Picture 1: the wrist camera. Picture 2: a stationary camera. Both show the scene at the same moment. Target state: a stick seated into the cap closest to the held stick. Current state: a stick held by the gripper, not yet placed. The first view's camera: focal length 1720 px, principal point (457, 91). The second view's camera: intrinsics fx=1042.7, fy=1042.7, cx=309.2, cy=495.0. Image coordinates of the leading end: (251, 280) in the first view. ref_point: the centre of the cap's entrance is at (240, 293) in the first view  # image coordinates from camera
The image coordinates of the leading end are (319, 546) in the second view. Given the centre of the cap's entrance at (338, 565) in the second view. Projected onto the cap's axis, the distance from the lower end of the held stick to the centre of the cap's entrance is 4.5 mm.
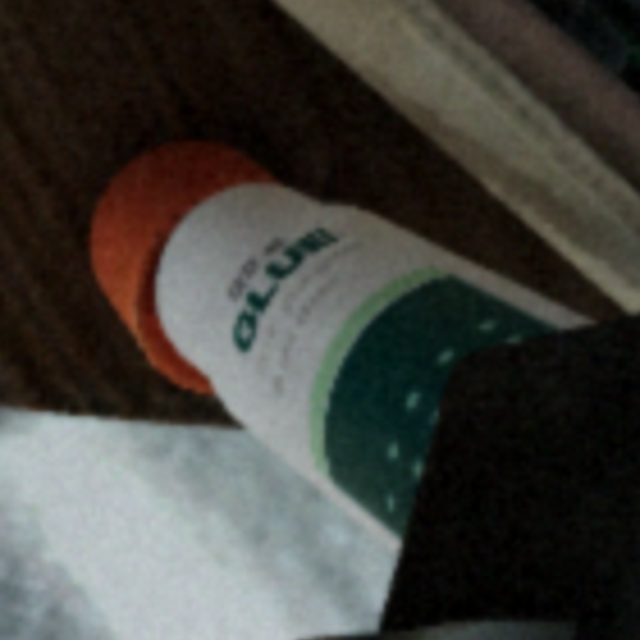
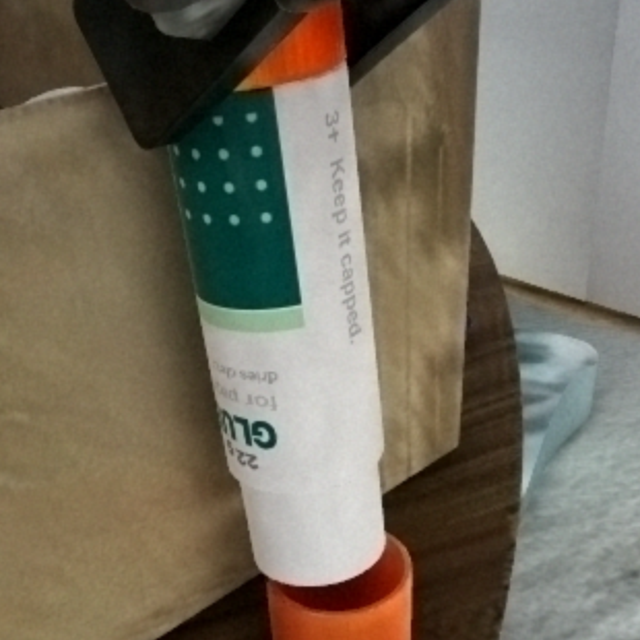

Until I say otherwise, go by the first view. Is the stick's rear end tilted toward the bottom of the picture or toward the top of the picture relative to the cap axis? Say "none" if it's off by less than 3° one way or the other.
Up

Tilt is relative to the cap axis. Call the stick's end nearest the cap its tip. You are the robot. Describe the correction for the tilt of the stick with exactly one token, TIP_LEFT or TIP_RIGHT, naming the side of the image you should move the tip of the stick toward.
TIP_RIGHT

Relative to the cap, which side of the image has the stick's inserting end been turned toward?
Left

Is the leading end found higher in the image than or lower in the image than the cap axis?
Higher

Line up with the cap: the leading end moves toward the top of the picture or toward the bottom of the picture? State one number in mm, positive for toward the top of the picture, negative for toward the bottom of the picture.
-3.2

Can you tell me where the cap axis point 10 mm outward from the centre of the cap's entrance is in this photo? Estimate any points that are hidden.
(266, 321)

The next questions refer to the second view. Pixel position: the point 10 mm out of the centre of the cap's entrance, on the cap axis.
(336, 521)

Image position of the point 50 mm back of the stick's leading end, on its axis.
(280, 277)

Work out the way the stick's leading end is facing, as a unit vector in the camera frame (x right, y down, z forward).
[0.12, 0.84, 0.52]

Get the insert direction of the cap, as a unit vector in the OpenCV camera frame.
[0.05, 0.80, 0.59]

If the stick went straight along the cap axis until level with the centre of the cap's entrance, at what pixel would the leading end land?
(320, 565)

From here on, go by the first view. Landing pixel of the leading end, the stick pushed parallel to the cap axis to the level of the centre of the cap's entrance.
(239, 268)
